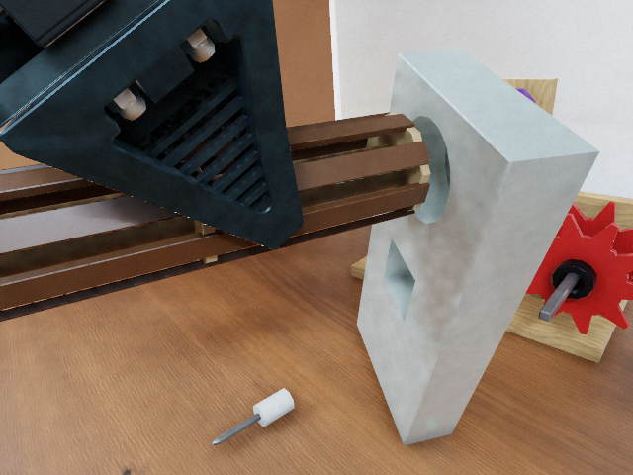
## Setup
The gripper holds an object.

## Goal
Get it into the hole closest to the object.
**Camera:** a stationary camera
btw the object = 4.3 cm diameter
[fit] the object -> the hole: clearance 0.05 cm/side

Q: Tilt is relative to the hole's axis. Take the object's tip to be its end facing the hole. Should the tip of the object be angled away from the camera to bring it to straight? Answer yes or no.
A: no
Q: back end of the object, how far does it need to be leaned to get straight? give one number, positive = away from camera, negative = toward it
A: +12°
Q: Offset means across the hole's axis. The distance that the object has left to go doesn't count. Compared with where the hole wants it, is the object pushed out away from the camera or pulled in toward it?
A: Pushed out
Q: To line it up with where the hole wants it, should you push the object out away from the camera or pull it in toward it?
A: Pull in
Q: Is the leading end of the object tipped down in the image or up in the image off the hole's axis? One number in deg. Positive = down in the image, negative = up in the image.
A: -4
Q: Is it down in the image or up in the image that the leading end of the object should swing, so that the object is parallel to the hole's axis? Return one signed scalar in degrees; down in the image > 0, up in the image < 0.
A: 4
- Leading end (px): (397, 165)
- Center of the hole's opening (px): (422, 170)
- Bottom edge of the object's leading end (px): (405, 215)
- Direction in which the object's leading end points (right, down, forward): [0.89, -0.23, 0.39]
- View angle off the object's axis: 55°
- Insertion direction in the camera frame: [0.97, -0.14, 0.20]
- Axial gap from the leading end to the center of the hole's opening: 10 mm
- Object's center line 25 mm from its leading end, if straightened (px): (340, 171)
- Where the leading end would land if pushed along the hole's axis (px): (418, 162)
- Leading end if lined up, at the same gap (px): (401, 173)
